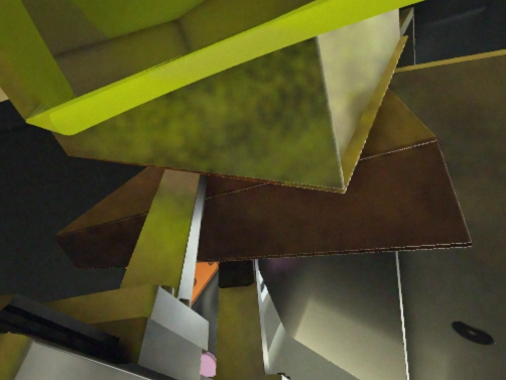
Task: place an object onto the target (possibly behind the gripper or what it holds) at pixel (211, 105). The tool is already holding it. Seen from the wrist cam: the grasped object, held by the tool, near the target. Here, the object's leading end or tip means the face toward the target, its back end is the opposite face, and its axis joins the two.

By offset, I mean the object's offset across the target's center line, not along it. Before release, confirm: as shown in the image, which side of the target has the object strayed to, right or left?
Left
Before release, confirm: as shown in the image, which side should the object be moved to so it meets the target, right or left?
Right
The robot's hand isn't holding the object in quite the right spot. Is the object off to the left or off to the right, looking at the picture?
It's off to the left.
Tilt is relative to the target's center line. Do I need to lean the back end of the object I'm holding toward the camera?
No.
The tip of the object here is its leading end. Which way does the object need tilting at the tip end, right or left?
Right
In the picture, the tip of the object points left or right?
left
